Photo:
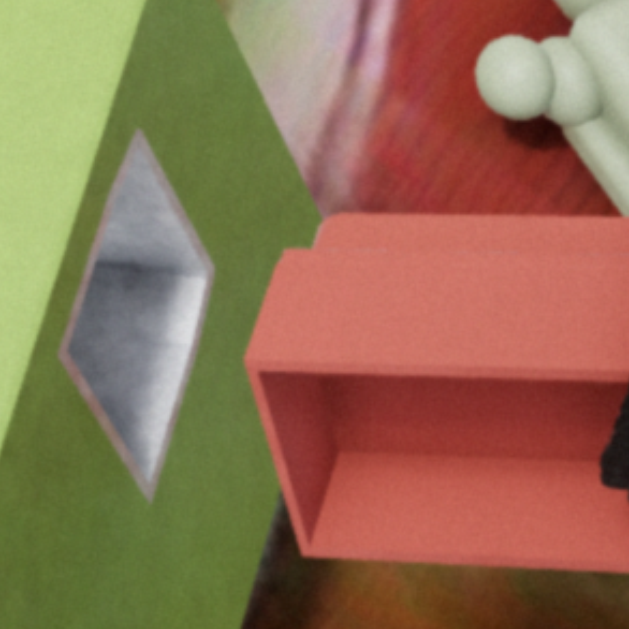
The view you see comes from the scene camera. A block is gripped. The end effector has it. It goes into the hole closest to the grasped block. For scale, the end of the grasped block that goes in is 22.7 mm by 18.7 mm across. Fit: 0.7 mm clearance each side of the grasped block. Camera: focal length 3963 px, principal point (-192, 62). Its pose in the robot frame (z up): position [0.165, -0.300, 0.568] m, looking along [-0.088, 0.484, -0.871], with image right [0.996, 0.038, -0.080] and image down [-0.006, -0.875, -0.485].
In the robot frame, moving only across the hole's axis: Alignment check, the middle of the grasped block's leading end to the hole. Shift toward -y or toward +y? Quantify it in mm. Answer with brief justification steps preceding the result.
Move toward the bottom of the picture ≈ -3.6 mm, along [-0.13, -0.90, -0.42]
Move further from the camera ≈ 2.1 mm, along [0.36, 0.35, -0.86]
y: -3.6 × -0.9 + 2.1 × 0.35 = 4.0 mm
So: +y, 4.0 mm

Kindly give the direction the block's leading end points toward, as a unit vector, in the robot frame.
[-0.94, 0.17, -0.30]

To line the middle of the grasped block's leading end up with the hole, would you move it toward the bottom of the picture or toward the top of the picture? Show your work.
Leading end at (300, 378), hole at (142, 314)
Gap along the axis ≈ 15.3 mm
Pushed straight in, it lands at (127, 355)
Its miss has a component of 43.1 px toward the bottom of the picture
Scale that way ≈ 11.9 px/mm
Offset = 43.1 / 11.9 = 3.6 mm
So: Up

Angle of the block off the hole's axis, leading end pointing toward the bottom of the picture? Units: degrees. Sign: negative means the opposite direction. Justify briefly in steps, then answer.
Leading end at (300, 378)
20 mm back along its center line: (539, 385)
If it were straight, that would be at (536, 409)
The difference has a component of 23.7 px toward the top of the picture
At about 12.53 px/mm, that's 23.7 / 12.53 = 1.9 mm
Its back end leans asin(1.9 / 20) = 5° that way, so its leading end points toward the bottom of the picture
So: +5

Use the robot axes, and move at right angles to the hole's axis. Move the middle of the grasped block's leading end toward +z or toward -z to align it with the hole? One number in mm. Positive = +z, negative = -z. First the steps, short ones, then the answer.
Move toward the bottom of the picture ≈ -3.6 mm, along [-0.13, -0.90, -0.42]
Move further from the camera ≈ 2.1 mm, along [0.36, 0.35, -0.86]
z: -3.6 × -0.42 + 2.1 × -0.86 = -0.3 mm
So: -0.3

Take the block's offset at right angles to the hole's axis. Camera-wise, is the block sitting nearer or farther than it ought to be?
nearer

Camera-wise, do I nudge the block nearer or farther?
farther

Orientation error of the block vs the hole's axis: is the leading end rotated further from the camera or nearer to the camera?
Nearer

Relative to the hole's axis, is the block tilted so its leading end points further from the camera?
No

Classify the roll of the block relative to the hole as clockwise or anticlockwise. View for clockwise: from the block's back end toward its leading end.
Clockwise
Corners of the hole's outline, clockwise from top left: (134, 138), (211, 280), (149, 484), (67, 351)
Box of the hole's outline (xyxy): [67, 138, 211, 484]
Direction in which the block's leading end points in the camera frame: [-0.91, 0.00, 0.42]
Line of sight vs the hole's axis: 68°
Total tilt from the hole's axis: 6°
